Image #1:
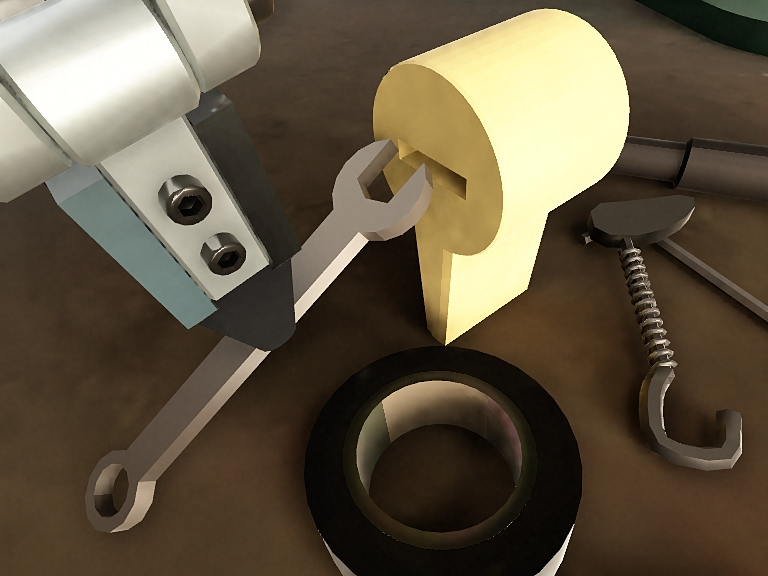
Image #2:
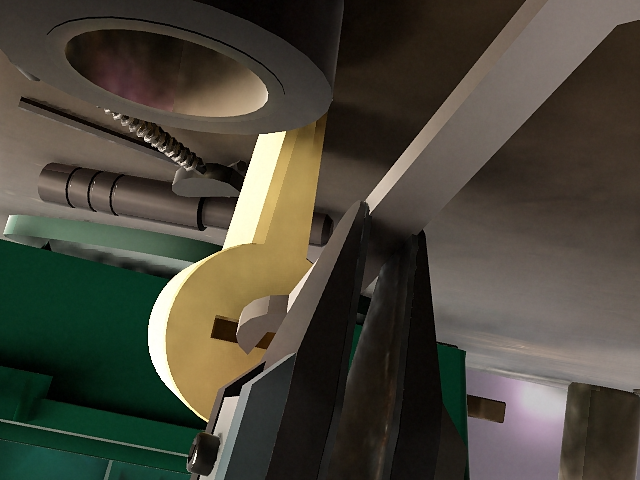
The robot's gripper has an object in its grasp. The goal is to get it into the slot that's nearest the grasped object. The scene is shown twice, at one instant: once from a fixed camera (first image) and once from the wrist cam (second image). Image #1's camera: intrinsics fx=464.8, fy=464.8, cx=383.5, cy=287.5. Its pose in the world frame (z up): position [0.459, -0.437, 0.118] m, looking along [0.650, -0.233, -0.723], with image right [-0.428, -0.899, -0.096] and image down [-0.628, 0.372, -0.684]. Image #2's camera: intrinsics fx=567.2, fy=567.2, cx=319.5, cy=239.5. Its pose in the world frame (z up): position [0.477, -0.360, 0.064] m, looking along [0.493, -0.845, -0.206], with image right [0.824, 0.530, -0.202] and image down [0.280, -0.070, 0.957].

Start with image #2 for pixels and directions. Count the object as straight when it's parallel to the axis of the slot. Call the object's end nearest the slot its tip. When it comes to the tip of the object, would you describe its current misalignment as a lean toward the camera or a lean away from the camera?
Toward
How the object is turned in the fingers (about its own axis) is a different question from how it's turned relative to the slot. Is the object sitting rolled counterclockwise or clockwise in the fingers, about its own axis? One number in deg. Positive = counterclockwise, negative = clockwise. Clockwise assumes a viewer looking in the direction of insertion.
1.1
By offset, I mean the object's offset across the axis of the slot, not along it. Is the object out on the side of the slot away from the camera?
Yes
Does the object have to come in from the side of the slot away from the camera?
Yes
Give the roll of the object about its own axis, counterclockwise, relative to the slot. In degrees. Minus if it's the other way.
-5.7
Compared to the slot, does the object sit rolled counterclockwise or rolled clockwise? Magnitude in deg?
clockwise, 5.7°
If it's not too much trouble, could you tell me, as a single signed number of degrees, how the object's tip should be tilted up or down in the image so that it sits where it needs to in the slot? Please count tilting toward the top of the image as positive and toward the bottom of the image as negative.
+29.7°
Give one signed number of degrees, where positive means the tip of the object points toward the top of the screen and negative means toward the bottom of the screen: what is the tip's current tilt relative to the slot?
-29.7
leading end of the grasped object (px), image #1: (411, 156)
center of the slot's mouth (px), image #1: (430, 168)
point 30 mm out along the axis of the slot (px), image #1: (312, 228)
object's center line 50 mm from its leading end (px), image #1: (260, 328)
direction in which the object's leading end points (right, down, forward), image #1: [0.66, -0.75, -0.07]
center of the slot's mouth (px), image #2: (260, 336)
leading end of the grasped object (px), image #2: (272, 353)
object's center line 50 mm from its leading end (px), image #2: (387, 220)
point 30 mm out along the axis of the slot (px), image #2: (305, 342)
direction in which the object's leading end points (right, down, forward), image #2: [-0.44, 0.57, 0.69]
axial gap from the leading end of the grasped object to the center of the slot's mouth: 3.0 mm
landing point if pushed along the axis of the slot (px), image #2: (268, 352)
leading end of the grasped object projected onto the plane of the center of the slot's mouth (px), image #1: (422, 150)
